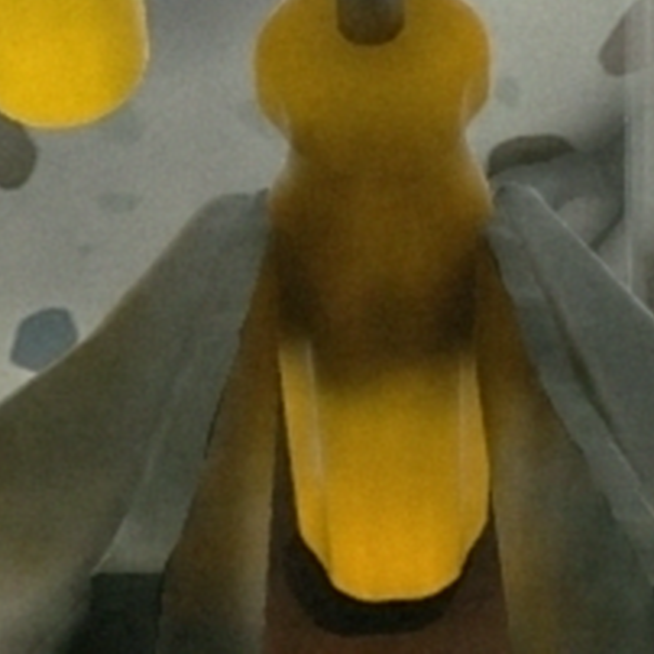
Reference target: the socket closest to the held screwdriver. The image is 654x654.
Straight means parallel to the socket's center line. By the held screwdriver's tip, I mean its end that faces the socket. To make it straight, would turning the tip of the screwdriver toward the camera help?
Yes
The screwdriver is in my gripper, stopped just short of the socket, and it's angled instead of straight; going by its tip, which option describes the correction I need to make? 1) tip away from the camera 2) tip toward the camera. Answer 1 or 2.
2
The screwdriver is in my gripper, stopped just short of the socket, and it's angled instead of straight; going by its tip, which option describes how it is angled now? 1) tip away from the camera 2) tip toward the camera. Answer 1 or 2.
1
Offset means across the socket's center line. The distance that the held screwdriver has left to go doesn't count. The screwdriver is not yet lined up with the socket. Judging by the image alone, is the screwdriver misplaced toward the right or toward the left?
Toward the right
